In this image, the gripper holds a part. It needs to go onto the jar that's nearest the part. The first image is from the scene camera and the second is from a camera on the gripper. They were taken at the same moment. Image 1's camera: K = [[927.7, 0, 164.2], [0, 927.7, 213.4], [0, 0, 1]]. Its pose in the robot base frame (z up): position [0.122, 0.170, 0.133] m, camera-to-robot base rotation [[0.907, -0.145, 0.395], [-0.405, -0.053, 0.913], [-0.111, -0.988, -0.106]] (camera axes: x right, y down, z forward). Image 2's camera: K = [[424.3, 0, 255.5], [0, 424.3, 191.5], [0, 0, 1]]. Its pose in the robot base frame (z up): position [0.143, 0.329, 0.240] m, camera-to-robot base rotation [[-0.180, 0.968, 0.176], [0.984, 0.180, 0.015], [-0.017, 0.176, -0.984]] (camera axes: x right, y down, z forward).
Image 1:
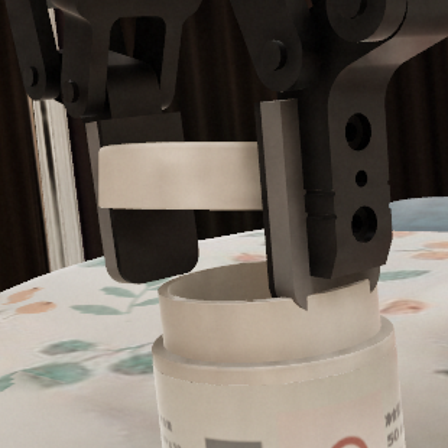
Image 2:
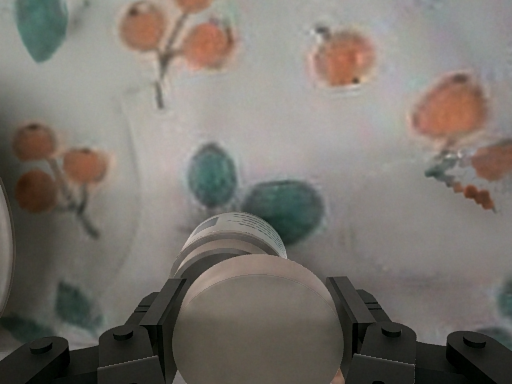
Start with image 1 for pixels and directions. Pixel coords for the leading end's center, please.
(222, 207)
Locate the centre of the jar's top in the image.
(265, 278)
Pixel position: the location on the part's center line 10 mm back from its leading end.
(222, 158)
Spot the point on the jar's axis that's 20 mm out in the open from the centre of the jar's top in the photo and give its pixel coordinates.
(255, 177)
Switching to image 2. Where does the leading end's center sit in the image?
(258, 325)
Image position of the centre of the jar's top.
(226, 305)
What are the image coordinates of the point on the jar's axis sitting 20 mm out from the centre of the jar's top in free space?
(221, 334)
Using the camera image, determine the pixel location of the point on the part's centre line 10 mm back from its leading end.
(257, 345)
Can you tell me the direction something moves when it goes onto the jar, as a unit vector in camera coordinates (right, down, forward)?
[0.02, -0.18, 0.98]
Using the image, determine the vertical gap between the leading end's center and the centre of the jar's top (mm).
14 mm
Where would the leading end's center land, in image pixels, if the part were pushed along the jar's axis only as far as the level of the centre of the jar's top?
(258, 306)
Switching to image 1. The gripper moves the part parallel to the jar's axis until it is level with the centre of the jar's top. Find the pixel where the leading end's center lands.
(229, 273)
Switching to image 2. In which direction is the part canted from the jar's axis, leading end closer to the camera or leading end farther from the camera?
closer
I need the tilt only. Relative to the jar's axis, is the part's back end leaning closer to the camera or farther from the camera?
farther
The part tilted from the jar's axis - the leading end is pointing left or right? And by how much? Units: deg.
left, 1°
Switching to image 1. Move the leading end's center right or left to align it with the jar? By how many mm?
right, 7 mm
